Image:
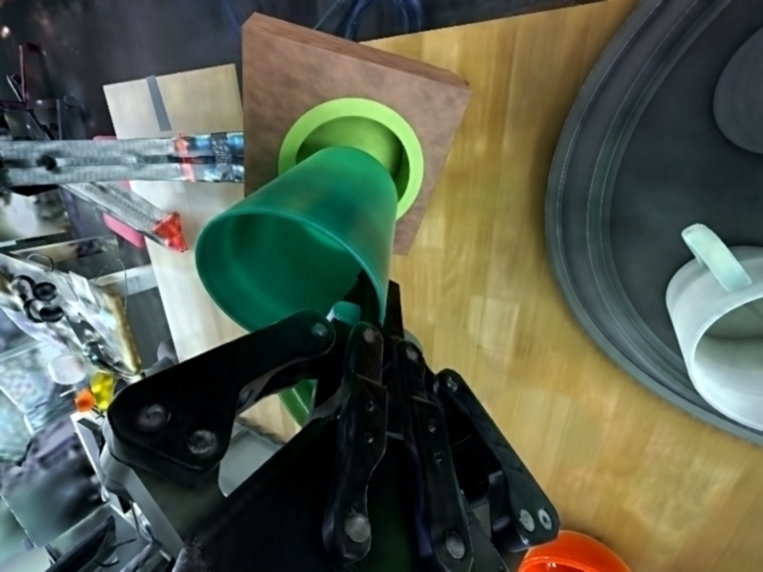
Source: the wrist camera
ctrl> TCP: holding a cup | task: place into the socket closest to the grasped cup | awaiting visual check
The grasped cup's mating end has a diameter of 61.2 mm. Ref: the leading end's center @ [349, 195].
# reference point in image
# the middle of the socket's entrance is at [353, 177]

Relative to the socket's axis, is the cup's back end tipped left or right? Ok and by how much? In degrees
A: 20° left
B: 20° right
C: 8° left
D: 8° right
A

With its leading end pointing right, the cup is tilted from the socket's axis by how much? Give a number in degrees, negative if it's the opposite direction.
20

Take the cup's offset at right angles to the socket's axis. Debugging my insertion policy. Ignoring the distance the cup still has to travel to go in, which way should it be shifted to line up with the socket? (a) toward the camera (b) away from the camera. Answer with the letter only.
a

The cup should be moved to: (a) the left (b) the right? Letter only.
b

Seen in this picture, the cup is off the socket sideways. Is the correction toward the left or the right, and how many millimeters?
Toward the right, 3.9 mm

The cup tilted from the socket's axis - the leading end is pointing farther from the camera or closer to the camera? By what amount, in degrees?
farther, 4°
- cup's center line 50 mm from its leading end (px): [318, 247]
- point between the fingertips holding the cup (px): [372, 288]
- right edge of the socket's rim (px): [409, 168]
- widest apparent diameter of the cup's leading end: 102 px
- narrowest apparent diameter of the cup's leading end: 85 px
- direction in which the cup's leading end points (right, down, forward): [0.21, -0.67, 0.72]
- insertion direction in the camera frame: [-0.14, -0.70, 0.70]
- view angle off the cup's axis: 33°
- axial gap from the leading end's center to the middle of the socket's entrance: 10.8 mm
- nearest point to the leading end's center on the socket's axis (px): [354, 186]
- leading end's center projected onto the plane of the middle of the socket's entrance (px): [347, 185]
